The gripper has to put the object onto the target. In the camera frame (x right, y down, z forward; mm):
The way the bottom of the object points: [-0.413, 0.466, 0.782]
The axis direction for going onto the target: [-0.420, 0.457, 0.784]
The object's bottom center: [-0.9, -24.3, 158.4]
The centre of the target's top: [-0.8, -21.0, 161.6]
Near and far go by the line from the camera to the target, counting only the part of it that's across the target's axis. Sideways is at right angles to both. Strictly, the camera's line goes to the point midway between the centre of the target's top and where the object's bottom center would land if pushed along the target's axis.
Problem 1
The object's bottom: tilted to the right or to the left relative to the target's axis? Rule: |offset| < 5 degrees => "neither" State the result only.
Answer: neither
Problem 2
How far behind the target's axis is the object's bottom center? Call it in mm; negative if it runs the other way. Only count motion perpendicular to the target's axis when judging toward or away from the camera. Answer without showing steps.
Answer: 0
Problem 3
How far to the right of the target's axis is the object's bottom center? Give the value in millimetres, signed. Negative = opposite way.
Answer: -2
